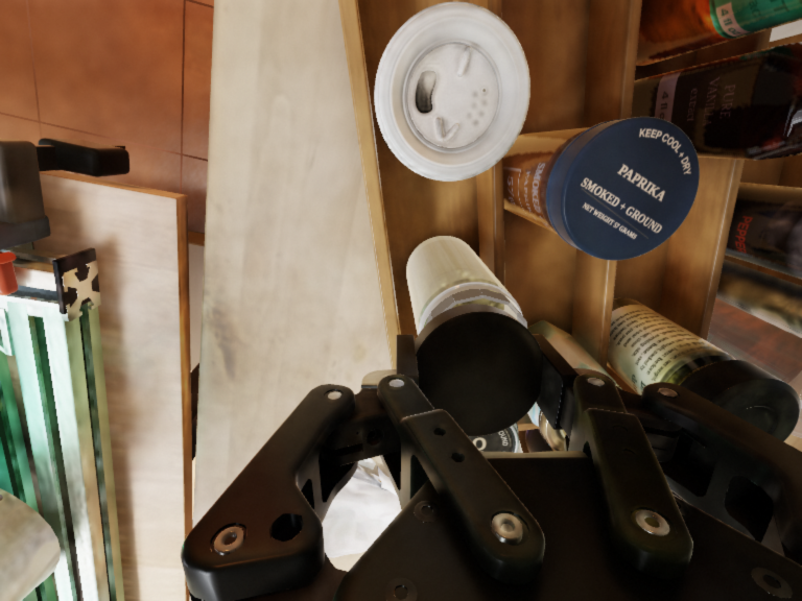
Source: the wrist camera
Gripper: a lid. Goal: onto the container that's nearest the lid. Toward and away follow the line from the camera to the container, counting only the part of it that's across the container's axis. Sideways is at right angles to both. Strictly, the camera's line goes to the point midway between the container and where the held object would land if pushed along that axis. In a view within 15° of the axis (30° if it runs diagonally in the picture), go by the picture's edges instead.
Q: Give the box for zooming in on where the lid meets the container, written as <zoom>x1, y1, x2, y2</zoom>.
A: <zoom>380, 260, 590, 470</zoom>
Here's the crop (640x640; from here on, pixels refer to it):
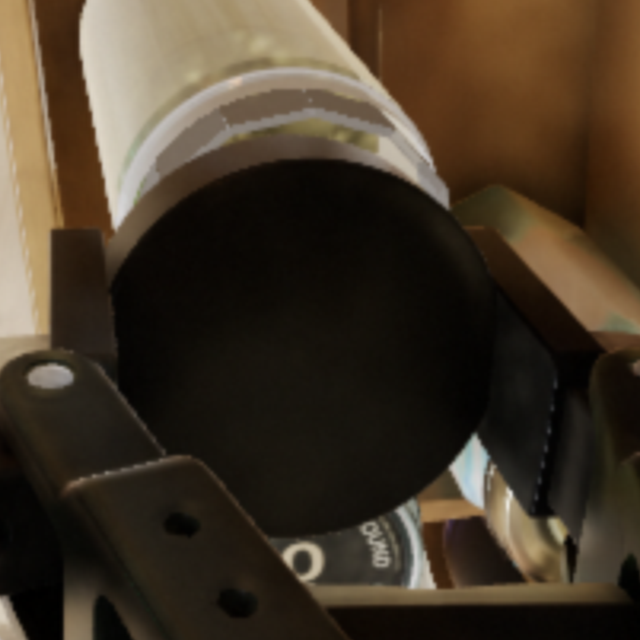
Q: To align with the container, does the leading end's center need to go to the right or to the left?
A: right
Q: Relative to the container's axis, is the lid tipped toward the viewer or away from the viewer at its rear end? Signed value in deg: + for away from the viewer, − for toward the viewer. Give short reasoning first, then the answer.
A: If it were straight, the lid would be seen about 34° from end-on
It's seen about 26° from end-on
Its rear end leans 34 - 26 = 8° toward the viewer, so its leading end points away from the viewer
Answer: -8
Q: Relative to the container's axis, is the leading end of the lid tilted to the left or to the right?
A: left
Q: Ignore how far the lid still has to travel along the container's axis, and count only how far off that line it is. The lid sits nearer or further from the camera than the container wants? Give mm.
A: Further, 2.9 mm.
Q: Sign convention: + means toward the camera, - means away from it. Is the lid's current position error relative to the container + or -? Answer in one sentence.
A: The error is -.
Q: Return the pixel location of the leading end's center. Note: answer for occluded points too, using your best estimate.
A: (278, 318)
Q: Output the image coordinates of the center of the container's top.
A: (295, 258)
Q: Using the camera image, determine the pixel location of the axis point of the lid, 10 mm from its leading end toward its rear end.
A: (295, 349)
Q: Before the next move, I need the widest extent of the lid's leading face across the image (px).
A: 383 px
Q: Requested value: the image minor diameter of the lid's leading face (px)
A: 350 px
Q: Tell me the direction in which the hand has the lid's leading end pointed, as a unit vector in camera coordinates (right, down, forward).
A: [-0.04, -0.23, 0.97]
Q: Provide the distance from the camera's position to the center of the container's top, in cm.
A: 16.5 cm
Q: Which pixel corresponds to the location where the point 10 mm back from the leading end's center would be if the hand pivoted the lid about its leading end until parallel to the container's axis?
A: (295, 361)
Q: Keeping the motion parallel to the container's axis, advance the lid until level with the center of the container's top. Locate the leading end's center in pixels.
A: (266, 290)
